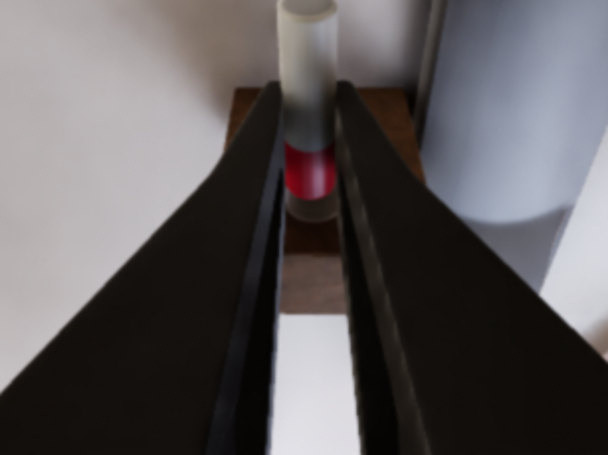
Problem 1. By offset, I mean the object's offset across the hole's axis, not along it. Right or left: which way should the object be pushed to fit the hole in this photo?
It should be pushed to the right.
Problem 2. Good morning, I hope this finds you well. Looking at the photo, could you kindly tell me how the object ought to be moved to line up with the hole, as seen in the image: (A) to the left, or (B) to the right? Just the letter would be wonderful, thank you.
B
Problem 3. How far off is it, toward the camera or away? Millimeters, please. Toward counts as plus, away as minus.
+1.5 mm
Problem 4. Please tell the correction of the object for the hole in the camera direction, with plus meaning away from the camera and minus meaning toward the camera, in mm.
+1.5 mm
